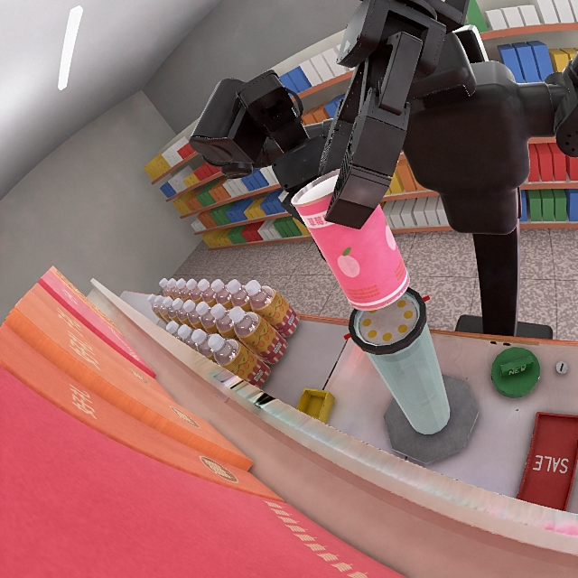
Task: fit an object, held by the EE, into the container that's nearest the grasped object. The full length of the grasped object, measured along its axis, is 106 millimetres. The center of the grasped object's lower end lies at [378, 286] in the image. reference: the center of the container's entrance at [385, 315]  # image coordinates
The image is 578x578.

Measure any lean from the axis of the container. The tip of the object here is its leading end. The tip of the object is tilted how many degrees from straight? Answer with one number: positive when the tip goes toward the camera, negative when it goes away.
+7.9°
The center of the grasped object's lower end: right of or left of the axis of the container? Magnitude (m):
right, 0.0051 m
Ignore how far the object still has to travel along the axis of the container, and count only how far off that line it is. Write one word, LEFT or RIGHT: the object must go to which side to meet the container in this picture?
LEFT
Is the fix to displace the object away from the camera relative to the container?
No
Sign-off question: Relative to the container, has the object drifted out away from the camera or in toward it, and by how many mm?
Out away from the camera, 10.2 mm
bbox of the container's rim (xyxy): [354, 289, 418, 344]
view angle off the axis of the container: 41.4°
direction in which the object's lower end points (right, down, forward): [0.50, 0.74, 0.46]
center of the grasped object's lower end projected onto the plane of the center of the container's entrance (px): [387, 306]
